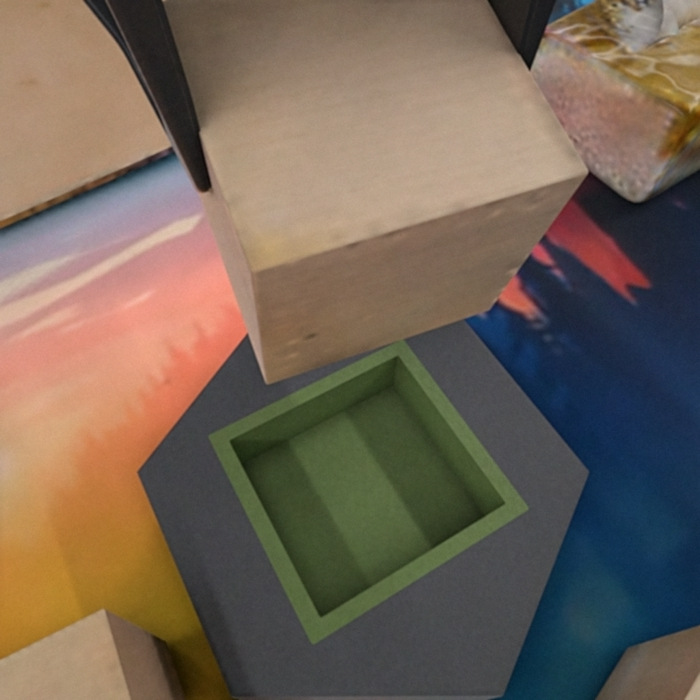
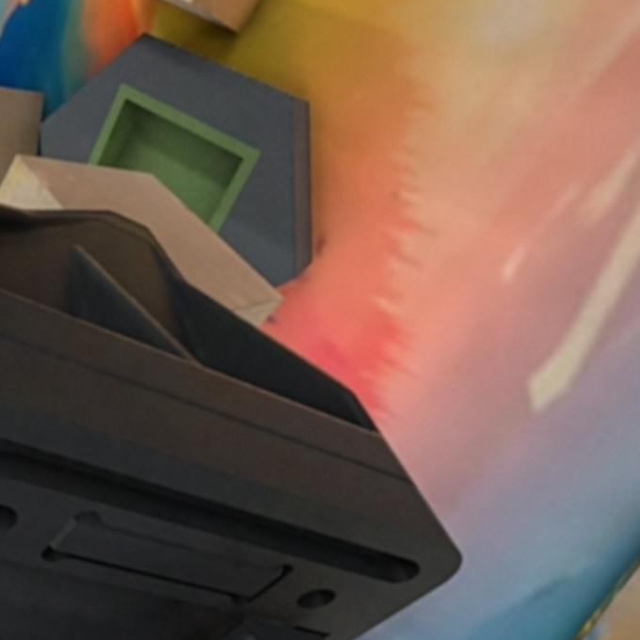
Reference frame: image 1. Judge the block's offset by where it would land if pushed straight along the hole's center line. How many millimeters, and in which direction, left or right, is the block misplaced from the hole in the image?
8 mm, left
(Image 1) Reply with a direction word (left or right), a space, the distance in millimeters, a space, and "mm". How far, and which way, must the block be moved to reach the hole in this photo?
right 8 mm
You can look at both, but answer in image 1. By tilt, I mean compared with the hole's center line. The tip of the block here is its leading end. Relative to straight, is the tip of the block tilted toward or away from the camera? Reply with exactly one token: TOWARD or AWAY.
AWAY
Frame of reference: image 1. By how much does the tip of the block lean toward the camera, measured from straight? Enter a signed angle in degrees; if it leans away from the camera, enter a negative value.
-11°
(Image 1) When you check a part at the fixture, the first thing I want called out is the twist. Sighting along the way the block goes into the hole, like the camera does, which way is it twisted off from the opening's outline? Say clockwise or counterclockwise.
clockwise
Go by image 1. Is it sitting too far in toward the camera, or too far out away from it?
Too far out away from it
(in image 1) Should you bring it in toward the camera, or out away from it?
In toward the camera
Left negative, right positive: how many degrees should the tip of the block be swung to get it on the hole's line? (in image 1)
5°
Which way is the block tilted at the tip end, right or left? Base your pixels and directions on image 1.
Left
